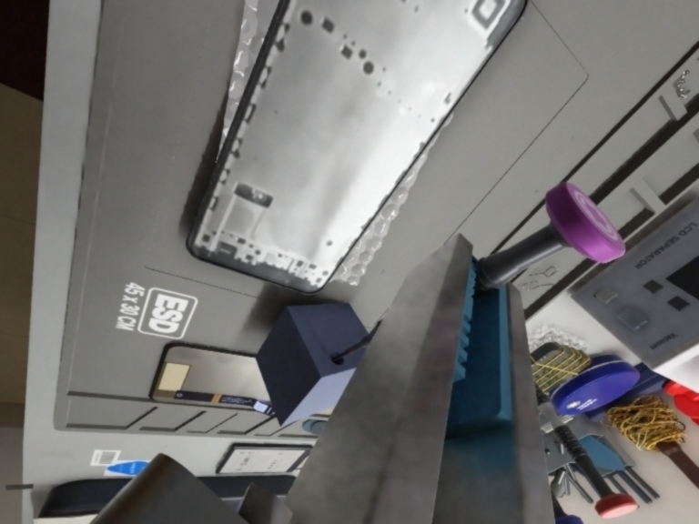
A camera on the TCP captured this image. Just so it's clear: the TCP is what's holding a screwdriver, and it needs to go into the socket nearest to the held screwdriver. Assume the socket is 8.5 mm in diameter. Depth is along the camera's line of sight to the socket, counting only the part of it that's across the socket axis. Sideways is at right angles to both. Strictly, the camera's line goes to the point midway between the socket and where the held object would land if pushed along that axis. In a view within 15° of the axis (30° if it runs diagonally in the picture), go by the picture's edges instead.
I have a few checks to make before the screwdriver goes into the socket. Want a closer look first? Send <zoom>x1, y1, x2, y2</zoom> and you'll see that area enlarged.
<zoom>270, 300, 370, 400</zoom>
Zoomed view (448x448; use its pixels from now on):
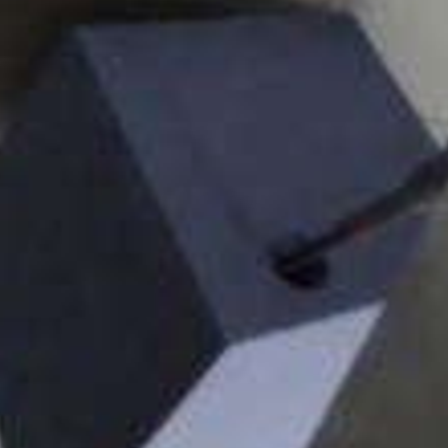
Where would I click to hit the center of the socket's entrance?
(297, 258)
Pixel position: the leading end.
(276, 269)
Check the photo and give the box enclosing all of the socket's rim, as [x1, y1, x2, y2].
[266, 227, 328, 290]
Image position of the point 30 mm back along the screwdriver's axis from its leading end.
(417, 191)
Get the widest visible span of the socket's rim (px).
73 px
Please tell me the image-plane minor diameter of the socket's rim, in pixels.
50 px
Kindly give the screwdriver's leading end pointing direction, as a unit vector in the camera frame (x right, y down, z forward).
[-0.51, 0.50, 0.70]
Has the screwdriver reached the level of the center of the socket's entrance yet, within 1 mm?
yes
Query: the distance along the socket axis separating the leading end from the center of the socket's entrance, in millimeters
0.3 mm
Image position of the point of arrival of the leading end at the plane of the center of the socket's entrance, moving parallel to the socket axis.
(275, 270)
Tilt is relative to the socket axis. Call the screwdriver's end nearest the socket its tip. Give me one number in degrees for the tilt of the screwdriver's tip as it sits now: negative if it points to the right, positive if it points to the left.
+11°
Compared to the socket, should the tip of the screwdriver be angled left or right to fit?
Right.
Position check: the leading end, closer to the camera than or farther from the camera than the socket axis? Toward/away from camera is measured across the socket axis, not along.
closer
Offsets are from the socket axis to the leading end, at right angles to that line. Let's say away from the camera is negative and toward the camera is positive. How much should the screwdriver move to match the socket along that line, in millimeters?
-4.0 mm
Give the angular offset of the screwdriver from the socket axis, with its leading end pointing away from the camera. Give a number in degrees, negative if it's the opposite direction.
17
